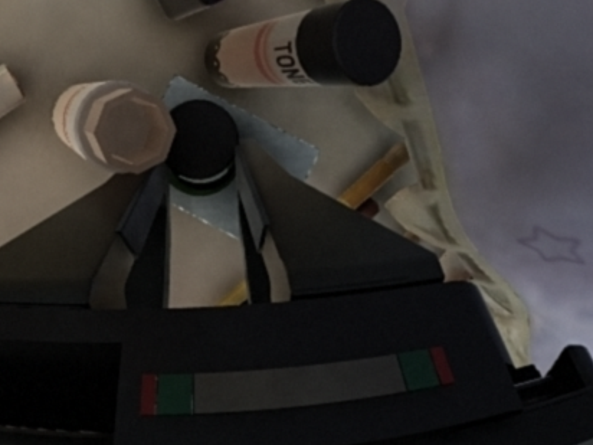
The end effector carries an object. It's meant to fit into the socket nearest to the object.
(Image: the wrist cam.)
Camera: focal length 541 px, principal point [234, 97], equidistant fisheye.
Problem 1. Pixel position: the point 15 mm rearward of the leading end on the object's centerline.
[198, 139]
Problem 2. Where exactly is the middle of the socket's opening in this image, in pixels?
[199, 154]
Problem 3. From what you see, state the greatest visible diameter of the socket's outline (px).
76 px
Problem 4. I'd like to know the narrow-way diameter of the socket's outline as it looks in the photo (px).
74 px
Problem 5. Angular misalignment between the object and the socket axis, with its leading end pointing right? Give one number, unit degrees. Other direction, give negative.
-3
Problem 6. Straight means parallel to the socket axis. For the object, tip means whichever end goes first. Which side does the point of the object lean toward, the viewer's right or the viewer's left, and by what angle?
The viewer's left, 3°
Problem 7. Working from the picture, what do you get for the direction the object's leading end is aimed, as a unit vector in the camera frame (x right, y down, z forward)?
[-0.02, 0.21, 0.98]
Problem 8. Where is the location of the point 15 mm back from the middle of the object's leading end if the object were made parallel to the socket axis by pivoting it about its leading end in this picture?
[194, 145]
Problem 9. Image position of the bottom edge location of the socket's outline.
[199, 192]
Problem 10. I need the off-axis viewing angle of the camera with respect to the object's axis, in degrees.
7 deg
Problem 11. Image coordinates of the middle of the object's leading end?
[200, 146]
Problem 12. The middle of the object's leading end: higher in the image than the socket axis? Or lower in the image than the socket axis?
higher
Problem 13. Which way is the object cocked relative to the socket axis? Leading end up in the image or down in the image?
down
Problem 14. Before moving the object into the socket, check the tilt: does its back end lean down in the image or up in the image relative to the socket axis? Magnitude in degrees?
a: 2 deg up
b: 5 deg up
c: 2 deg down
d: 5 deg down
b
